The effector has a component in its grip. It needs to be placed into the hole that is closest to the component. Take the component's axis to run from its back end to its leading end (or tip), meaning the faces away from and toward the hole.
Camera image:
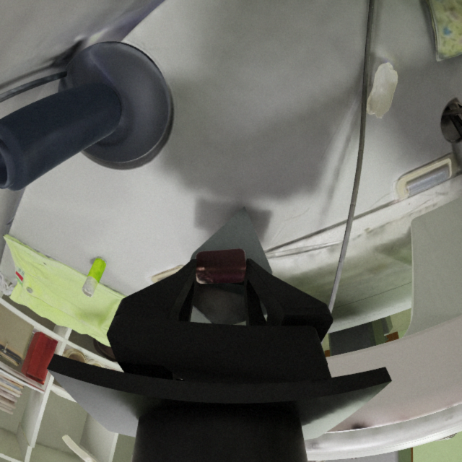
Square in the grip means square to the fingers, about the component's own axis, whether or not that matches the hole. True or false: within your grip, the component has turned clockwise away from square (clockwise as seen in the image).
False

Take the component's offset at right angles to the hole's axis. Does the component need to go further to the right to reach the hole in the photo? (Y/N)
Y

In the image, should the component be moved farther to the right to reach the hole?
Yes

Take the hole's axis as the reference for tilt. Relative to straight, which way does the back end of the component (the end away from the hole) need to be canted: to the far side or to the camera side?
Far side

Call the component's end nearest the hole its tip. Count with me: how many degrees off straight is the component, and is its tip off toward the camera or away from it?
10 degrees, away from the camera.

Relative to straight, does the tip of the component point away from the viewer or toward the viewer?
away

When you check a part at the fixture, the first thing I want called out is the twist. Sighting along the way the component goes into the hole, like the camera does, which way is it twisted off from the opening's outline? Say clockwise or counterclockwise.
counterclockwise

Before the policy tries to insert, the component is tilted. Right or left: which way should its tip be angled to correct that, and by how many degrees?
Left, 9 degrees

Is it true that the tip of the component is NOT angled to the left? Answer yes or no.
yes

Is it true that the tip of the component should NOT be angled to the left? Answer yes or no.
no
